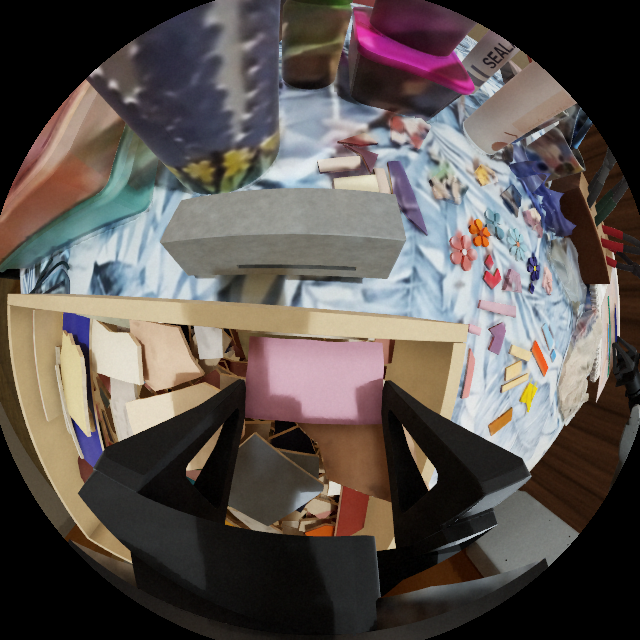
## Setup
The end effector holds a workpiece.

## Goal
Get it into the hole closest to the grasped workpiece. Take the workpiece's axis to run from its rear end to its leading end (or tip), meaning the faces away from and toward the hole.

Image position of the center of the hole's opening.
x=294, y=266
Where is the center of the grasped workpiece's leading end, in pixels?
x=315, y=339
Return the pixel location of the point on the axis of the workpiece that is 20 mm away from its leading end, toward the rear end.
x=314, y=379
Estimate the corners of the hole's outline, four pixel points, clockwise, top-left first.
x=236, y=264, x=356, y=267, x=355, y=270, x=238, y=268
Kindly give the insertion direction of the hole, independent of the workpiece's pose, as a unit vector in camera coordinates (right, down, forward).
[0.04, -0.93, 0.36]
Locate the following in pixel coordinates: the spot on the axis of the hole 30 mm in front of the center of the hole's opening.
x=289, y=314
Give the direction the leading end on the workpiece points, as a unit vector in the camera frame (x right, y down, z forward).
[0.04, -0.98, 0.20]
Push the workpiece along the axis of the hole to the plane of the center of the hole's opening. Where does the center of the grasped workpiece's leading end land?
x=319, y=269
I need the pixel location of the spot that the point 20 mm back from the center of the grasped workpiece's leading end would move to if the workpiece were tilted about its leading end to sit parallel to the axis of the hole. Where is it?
x=313, y=379
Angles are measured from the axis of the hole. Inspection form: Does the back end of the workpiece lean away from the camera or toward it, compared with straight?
The back end leans 9° away from the camera.
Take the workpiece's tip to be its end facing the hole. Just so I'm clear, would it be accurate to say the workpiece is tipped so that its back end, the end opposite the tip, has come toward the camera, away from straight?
No
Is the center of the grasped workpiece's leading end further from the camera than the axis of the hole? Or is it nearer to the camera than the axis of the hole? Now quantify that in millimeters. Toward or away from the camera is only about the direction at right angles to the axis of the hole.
0.8 mm further
